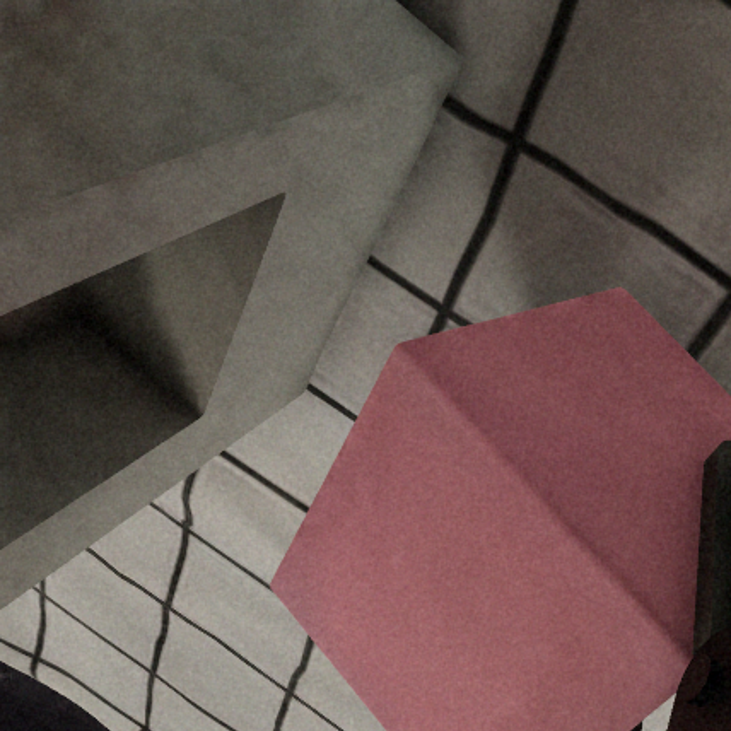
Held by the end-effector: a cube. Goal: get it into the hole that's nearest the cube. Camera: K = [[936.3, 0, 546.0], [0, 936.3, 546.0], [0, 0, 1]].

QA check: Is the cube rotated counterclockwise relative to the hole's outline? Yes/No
No

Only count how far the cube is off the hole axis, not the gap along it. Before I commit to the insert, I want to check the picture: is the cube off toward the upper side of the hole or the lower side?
It's off toward the upper side in the picture.

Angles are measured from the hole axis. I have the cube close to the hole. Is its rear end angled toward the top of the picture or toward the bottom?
Bottom

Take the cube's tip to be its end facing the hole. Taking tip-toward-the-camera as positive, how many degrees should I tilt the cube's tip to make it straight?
12 degrees
